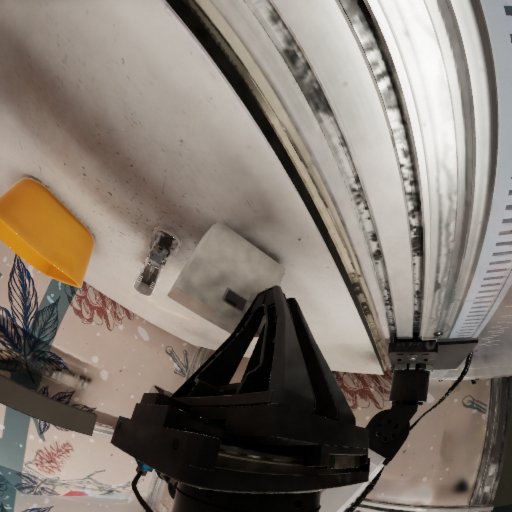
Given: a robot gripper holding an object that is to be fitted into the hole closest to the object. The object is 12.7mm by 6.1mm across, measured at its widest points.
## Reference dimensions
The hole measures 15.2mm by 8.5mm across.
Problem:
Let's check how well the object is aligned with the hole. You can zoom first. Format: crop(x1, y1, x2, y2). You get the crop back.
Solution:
crop(210, 230, 330, 350)
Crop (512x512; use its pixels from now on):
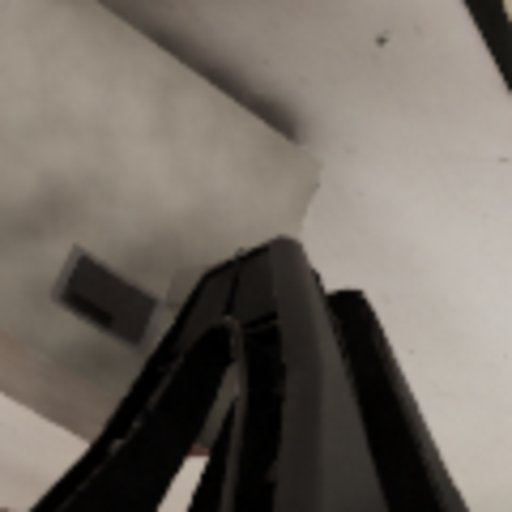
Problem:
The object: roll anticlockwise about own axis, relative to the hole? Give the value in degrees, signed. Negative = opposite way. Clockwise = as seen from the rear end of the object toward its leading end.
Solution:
5.7
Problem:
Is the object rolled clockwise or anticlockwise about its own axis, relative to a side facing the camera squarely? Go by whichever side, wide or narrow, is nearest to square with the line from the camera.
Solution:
clockwise
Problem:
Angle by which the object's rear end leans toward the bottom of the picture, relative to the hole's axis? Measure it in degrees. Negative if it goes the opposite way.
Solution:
8.2
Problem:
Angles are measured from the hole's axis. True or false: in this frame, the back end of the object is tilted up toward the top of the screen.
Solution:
False
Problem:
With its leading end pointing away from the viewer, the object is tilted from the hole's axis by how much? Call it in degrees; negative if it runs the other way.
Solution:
-6.9
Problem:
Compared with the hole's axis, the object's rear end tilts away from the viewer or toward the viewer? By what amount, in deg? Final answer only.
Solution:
6.9° away
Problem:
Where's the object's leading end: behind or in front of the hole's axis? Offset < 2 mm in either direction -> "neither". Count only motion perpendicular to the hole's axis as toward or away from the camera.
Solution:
behind
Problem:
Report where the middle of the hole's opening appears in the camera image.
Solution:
[109, 300]
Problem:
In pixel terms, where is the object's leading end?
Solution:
[200, 306]
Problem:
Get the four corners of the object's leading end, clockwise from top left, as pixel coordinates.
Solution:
[175, 269], [235, 306], [224, 342], [163, 306]
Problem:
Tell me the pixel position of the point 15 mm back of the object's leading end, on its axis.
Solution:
[269, 299]
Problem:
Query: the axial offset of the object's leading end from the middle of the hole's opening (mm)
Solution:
14.4
